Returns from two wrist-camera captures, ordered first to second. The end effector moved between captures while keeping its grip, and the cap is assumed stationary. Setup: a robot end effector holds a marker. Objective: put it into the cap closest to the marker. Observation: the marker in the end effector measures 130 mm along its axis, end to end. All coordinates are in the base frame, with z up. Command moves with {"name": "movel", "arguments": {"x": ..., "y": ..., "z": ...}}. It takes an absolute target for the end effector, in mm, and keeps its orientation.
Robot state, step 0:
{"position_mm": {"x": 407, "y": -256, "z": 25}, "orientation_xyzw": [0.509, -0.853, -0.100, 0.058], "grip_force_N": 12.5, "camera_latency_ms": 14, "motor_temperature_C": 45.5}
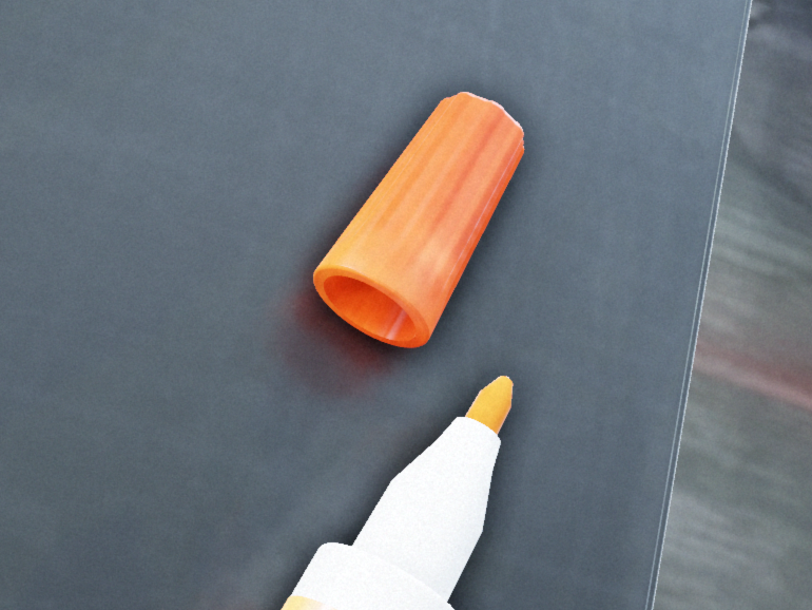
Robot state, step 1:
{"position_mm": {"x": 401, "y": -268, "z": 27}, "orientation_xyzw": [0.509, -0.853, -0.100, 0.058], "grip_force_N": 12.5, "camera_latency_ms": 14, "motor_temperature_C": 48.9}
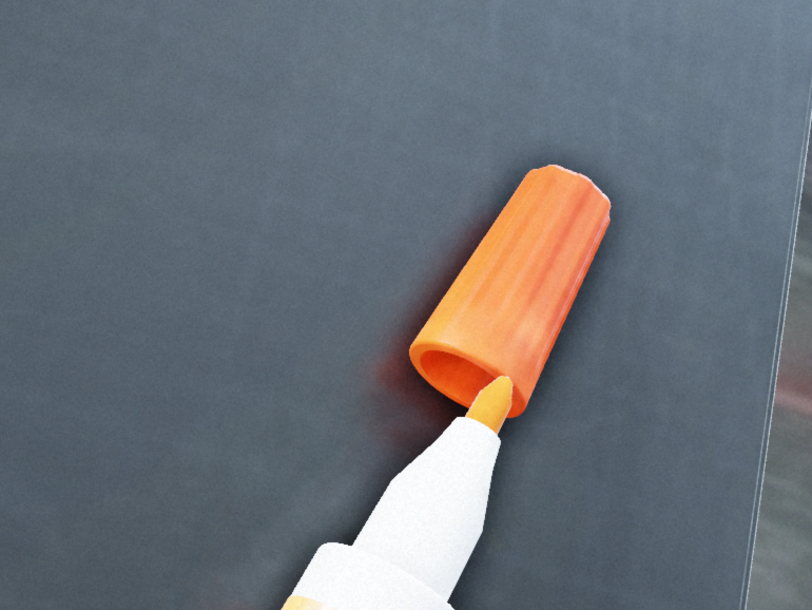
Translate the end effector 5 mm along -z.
{"name": "movel", "arguments": {"x": 401, "y": -268, "z": 22}}
